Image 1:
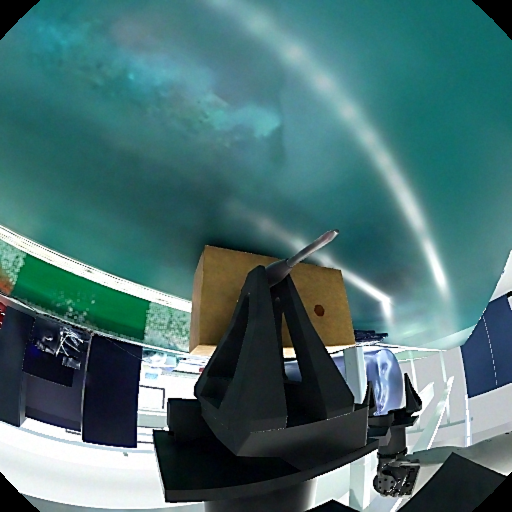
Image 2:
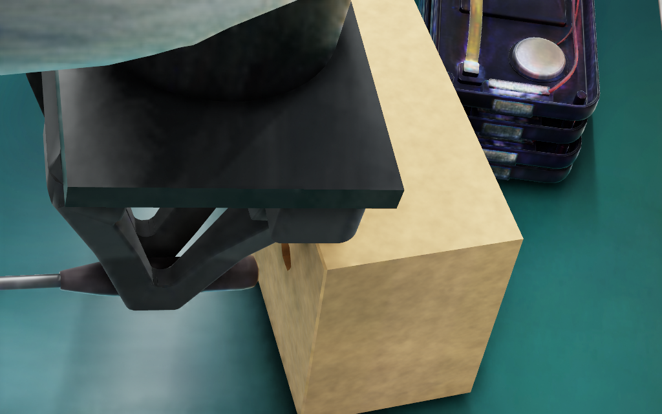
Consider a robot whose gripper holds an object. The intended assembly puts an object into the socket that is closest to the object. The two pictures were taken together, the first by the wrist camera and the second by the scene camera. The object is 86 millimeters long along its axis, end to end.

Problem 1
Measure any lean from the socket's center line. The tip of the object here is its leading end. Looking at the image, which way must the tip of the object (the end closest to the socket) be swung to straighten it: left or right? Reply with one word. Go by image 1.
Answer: right

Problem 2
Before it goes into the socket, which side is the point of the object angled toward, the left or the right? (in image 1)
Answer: It's angled toward the left.

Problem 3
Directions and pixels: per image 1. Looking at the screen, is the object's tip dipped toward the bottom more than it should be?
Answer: No

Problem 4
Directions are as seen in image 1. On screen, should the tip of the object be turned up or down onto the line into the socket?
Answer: down

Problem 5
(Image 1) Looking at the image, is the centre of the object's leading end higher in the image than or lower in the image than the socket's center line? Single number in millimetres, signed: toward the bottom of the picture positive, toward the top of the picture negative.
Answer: -6

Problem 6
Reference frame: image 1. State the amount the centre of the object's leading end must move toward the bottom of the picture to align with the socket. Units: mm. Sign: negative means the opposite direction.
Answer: +6
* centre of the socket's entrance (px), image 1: (243, 304)
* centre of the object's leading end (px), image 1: (246, 291)
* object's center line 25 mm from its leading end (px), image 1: (263, 280)
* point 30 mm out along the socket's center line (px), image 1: (261, 286)
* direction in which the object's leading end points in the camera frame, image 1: [-0.41, 0.38, 0.83]
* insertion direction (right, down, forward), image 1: [-0.38, 0.50, 0.78]
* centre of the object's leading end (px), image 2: (256, 271)
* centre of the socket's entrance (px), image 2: (285, 251)
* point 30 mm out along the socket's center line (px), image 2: (177, 268)
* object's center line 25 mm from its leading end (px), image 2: (166, 275)
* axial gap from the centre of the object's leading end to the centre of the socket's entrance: 8 mm
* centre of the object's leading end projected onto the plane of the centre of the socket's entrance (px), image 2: (284, 267)
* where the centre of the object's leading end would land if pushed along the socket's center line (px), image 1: (242, 295)
